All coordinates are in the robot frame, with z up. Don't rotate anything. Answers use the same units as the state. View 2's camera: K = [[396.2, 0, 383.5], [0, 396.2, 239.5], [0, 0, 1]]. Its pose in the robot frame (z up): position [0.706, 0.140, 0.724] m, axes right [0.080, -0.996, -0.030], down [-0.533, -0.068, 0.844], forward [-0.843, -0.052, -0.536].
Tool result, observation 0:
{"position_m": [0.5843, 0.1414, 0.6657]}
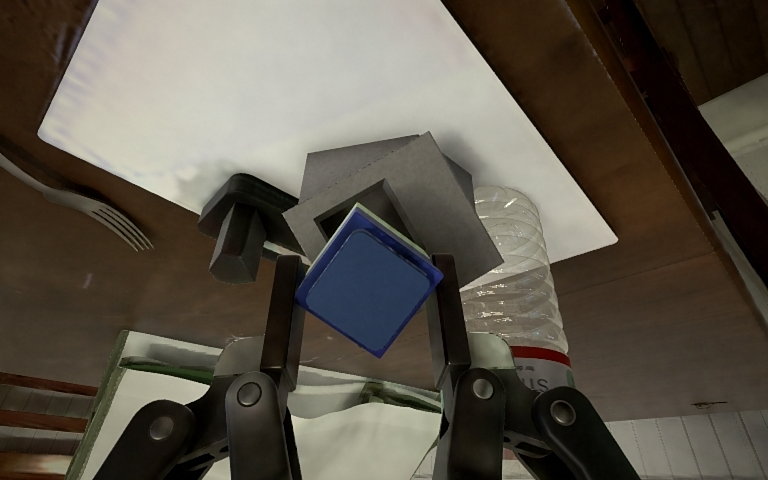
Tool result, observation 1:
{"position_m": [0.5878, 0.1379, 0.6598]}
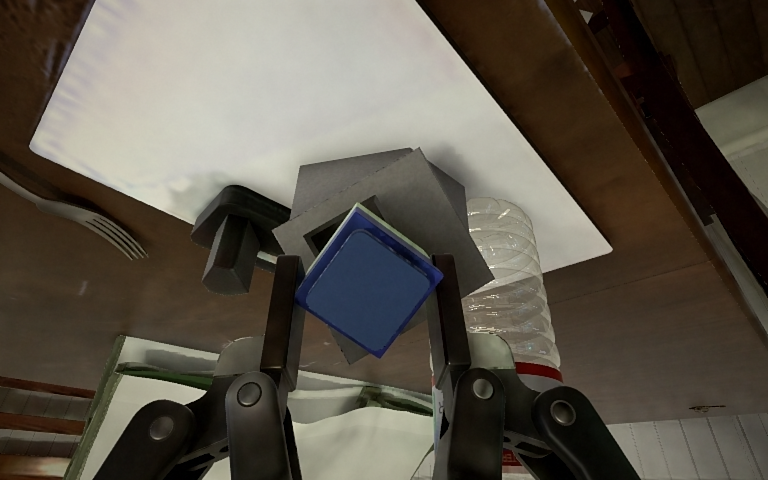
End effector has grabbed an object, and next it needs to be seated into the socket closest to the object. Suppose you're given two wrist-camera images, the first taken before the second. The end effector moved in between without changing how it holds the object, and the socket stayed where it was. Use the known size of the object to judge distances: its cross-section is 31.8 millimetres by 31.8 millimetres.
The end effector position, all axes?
[0.5878, 0.1379, 0.6598]
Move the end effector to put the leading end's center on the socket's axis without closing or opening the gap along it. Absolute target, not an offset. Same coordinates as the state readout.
[0.5894, 0.1407, 0.6572]
